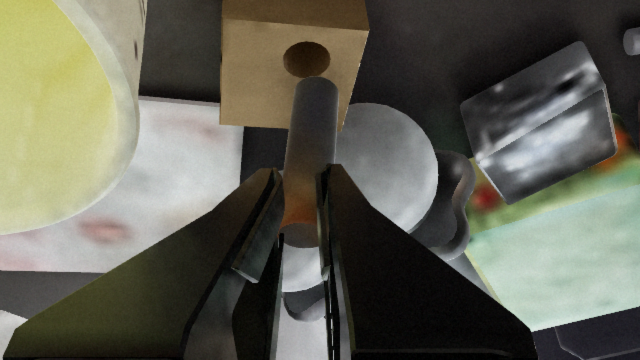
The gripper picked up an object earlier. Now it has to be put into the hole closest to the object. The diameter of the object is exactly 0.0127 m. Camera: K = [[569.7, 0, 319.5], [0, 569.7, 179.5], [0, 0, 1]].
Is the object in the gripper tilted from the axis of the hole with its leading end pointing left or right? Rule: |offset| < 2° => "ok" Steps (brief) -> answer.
Leading end at (316, 91)
30 mm back along its center line: (308, 175)
If it were straight, that would be at (323, 176)
The difference has a component of 15.2 px left
At about 3.97 px/mm, that's 15.2 / 3.97 = 3.8 mm
Its tail end leans asin(3.8 / 30) = 7° that way, so its leading end points right
So: right
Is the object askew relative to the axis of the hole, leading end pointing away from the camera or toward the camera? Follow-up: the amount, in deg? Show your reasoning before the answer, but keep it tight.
Leading end at (316, 91)
30 mm back along its center line: (308, 175)
If it were straight, that would be at (323, 176)
The difference has a component of 1.2 px toward the camera
At about 2.38 px/mm, that's 1.2 / 2.38 = 0.5 mm
Its tail end leans asin(0.5 / 30) = 1° that way, so its leading end points away from the camera
So: away, 1°
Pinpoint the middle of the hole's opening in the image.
(306, 60)
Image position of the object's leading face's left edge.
(294, 91)
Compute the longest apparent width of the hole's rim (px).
48 px
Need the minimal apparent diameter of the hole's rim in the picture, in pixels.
37 px
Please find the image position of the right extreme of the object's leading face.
(339, 92)
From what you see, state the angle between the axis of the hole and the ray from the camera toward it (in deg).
42°
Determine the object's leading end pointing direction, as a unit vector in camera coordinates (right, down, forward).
[0.07, -0.80, 0.60]
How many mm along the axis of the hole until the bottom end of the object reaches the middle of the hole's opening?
9.6 mm
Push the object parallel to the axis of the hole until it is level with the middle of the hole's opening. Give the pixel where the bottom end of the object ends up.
(314, 68)
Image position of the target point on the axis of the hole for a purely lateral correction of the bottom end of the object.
(308, 83)
